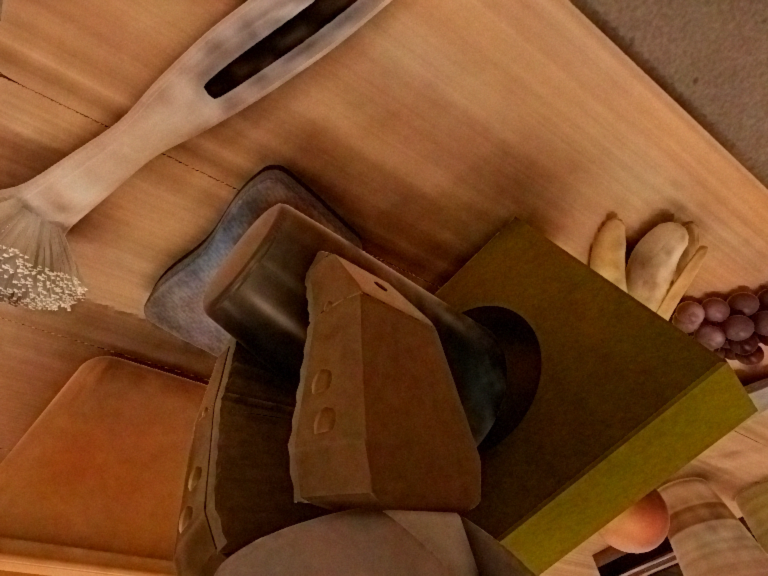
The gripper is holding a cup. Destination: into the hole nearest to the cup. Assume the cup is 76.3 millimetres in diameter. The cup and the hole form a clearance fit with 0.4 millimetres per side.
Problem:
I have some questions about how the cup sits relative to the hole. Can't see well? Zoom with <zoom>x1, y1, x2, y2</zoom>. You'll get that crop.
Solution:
<zoom>220, 116, 680, 576</zoom>
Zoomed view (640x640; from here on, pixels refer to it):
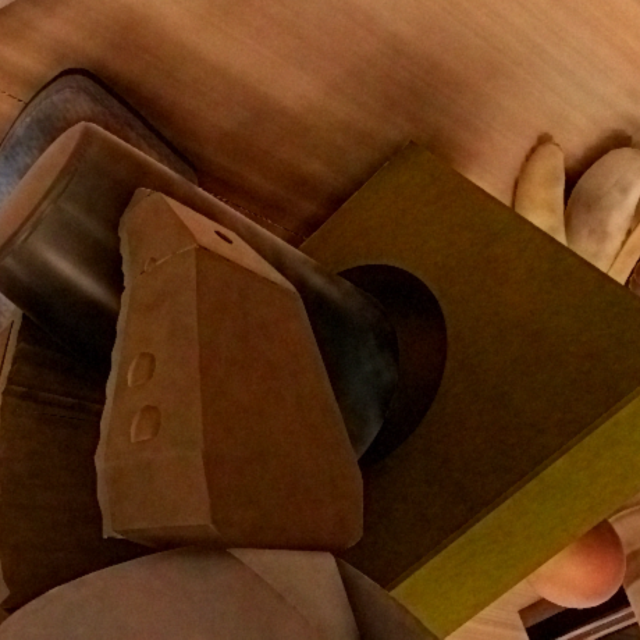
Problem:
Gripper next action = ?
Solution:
Swing the cup's rear end 4.9° toward the camera, pivoting on its leading end. Shift the cup 14.3 mm up in the image. Then push it straight in.
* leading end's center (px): (303, 386)
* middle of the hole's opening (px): (341, 361)
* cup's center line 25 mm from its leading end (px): (250, 350)
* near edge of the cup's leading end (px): (374, 442)
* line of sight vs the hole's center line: 44.7°
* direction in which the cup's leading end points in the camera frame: [0.71, 0.56, 0.43]
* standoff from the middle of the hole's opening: 8.2 mm
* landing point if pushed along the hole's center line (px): (318, 397)
